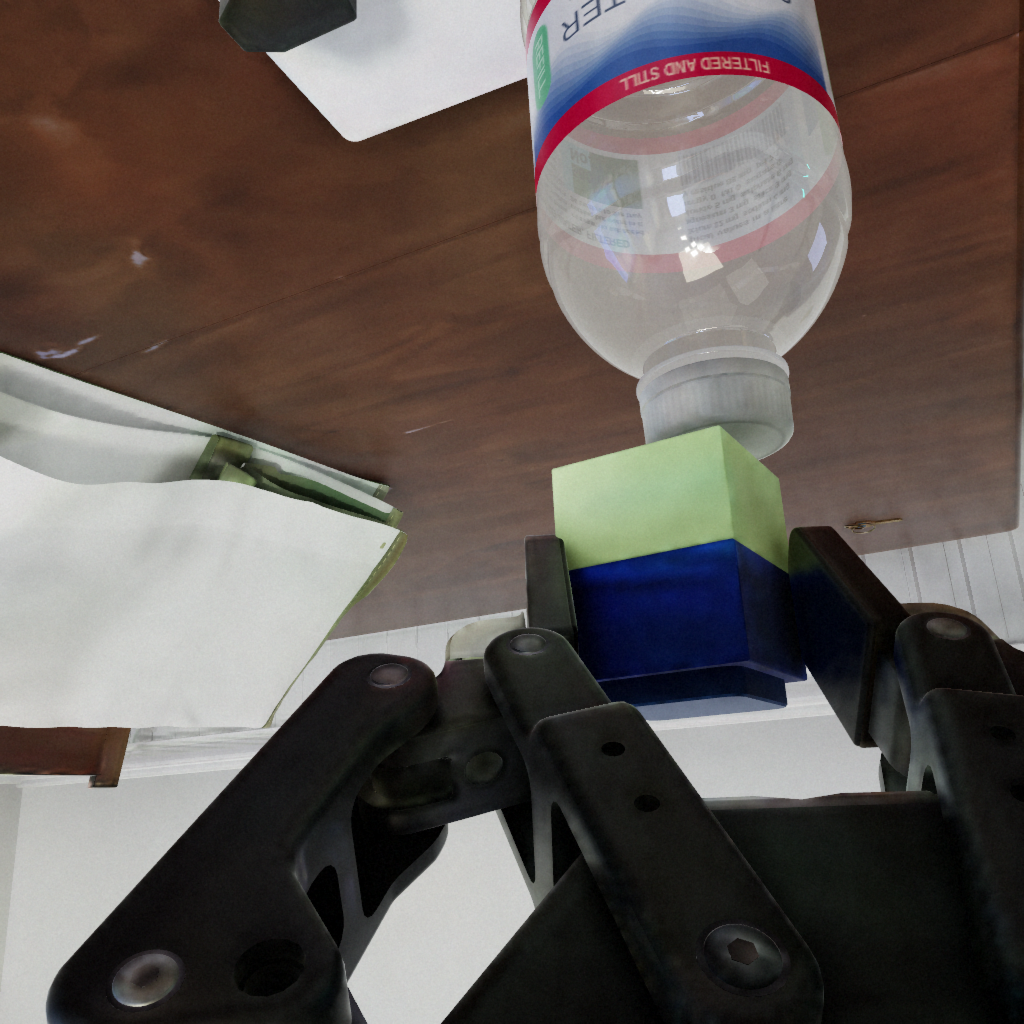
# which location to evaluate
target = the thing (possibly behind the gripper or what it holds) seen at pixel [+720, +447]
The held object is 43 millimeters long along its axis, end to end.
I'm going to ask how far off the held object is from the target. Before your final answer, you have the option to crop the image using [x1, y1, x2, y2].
[440, 360, 900, 820]
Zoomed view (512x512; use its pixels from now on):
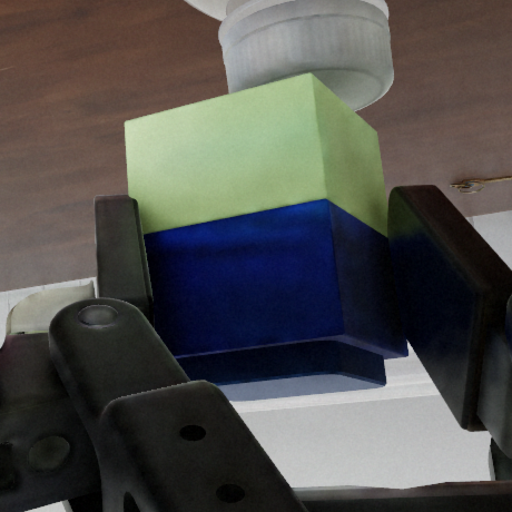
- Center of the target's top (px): (311, 97)
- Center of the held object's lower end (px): (254, 125)
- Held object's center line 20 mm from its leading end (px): (266, 242)
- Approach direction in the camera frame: [-0.05, -0.95, 0.31]
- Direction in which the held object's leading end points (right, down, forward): [-0.04, -0.95, 0.32]
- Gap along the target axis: 6.0 mm
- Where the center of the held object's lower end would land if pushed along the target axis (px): (250, 92)
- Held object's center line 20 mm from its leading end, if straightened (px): (267, 242)
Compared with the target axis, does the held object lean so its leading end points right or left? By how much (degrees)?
1° right
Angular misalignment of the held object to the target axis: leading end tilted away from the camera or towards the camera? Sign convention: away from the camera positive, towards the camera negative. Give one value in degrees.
0
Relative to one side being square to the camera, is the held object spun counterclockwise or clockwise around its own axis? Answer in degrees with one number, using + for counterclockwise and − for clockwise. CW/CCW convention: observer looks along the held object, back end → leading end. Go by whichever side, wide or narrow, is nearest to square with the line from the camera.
21
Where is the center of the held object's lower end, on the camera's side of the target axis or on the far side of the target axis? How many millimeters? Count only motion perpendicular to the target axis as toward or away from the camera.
5.9 mm to the camera's side
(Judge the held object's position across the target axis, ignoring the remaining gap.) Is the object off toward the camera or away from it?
toward
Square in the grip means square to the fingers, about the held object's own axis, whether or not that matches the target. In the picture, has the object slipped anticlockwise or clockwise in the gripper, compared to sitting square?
anticlockwise
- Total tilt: 1°
